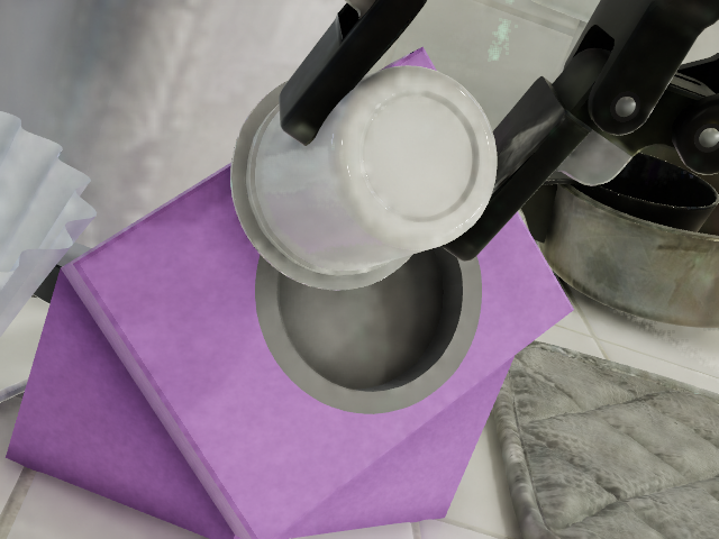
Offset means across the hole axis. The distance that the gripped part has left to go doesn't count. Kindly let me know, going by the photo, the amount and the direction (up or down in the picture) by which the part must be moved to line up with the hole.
Down, 27.4 mm
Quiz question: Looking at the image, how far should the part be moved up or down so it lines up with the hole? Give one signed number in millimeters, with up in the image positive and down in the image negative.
-27.4 mm
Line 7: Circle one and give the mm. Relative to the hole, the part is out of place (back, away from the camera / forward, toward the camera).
Forward, toward the camera, 13.9 mm
